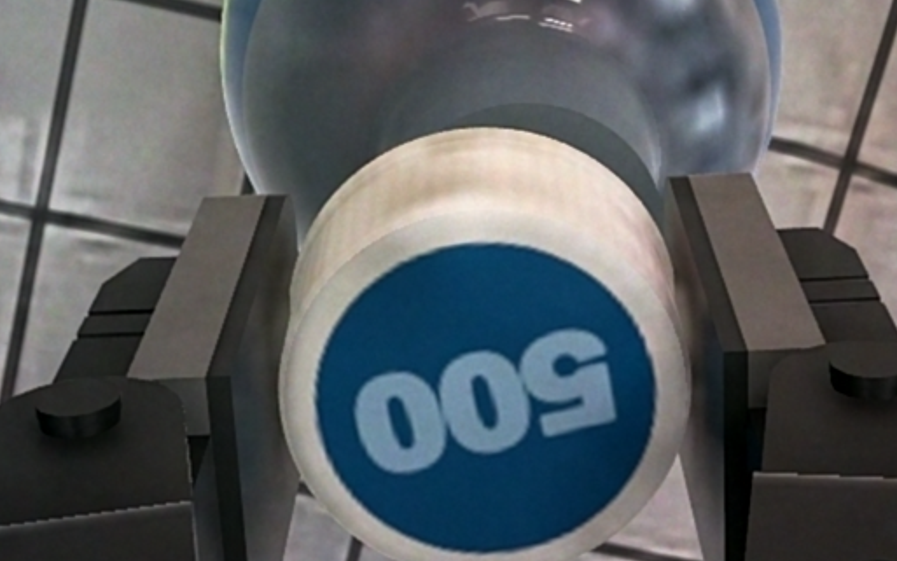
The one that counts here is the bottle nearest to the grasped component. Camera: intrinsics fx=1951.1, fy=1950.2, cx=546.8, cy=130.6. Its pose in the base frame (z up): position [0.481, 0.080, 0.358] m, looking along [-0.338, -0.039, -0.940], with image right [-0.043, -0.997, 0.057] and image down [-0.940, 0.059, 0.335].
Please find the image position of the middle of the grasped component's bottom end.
x=484, y=310
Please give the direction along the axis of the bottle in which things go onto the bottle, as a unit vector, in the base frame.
[0.00, 0.00, -1.00]
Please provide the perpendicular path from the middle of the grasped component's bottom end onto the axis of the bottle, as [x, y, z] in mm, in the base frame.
[0.0, -3.9, 0.0]
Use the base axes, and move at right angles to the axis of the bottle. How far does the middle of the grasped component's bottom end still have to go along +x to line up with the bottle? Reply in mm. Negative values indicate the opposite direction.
0.0
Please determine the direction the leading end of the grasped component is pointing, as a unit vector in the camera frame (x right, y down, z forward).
[-0.04, -0.30, 0.95]
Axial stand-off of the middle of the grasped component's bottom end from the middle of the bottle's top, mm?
14.9 mm
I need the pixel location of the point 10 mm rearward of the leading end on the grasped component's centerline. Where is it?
x=485, y=361
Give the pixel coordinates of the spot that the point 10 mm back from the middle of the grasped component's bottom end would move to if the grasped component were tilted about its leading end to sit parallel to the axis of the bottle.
x=487, y=366
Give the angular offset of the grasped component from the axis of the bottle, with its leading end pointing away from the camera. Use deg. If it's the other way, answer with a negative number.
2
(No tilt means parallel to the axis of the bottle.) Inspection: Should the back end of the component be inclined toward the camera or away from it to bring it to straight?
The back end should be inclined 2° away from the camera.
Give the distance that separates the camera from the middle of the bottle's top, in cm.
17.2 cm
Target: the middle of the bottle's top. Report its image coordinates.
x=524, y=237
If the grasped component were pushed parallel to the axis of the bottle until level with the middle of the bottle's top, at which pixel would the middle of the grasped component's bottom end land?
x=479, y=239
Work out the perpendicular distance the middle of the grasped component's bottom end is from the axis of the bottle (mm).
3.9
